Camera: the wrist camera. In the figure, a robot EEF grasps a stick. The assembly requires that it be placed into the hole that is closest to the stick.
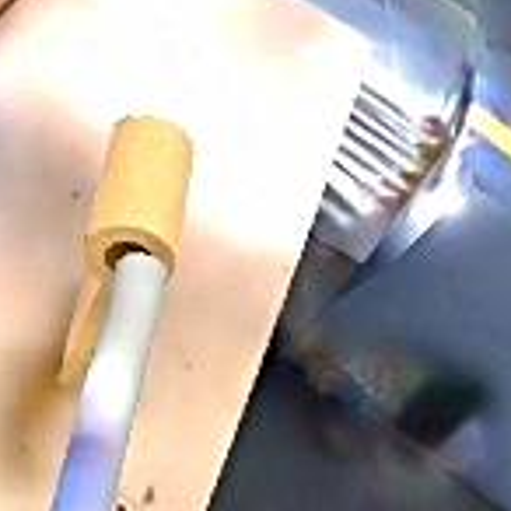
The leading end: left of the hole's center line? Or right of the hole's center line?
right

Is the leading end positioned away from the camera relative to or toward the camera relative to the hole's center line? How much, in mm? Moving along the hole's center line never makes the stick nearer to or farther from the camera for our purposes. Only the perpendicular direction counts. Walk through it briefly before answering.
Leading end at (141, 271), hole at (128, 259)
Gap along the axis ≈ 11.9 mm
Pushed straight in, it lands at (148, 239)
Its miss has a component of 24.4 px toward the camera
Scale that way ≈ 2.71 px/mm
Offset = 24.4 / 2.71 = 9.0 mm
Answer: toward, 9.0 mm

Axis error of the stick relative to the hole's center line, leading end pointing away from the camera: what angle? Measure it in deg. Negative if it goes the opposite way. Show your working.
If it were straight, the stick would be seen about 46° from end-on
It's seen about 46° from end-on
Its tail end leans 46 - 46 = 0°
Answer: 0

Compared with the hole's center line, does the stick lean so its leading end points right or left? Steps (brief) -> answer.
Leading end at (141, 271)
50 mm back along its center line: (102, 429)
If it were straight, that would be at (109, 428)
The difference has a component of 7.1 px left
At about 4.5 px/mm, that's 7.1 / 4.5 = 1.6 mm
Its tail end leans asin(1.6 / 50) = 2° that way, so its leading end points right
Answer: right

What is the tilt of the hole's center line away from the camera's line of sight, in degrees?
45°

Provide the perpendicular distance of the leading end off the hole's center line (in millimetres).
9.8 mm
